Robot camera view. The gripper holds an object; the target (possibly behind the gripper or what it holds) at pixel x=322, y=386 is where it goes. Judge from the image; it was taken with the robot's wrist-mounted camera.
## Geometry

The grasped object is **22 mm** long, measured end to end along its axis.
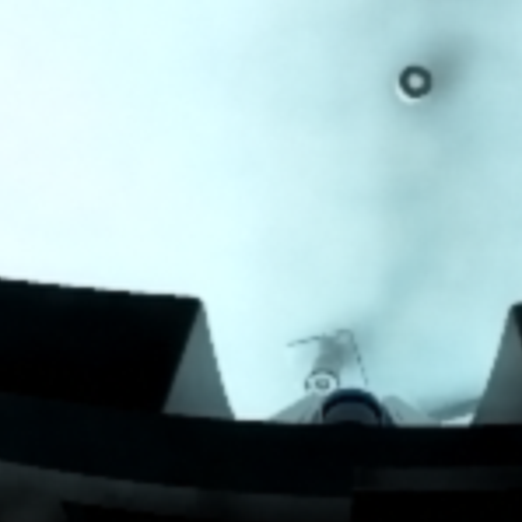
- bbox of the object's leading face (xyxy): [317, 386, 385, 444]
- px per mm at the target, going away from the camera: 3.9
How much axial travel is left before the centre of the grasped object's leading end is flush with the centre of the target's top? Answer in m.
Hard to tell from this far: probably 0.014 to 0.034 m. A closer look would help.
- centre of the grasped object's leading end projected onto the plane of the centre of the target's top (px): [353, 388]
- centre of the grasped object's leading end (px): [351, 416]
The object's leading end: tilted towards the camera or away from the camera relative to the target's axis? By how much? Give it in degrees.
Hard to tell from this view: probably between 16° towards and 31° away. I'd look again from closer, or from another side.
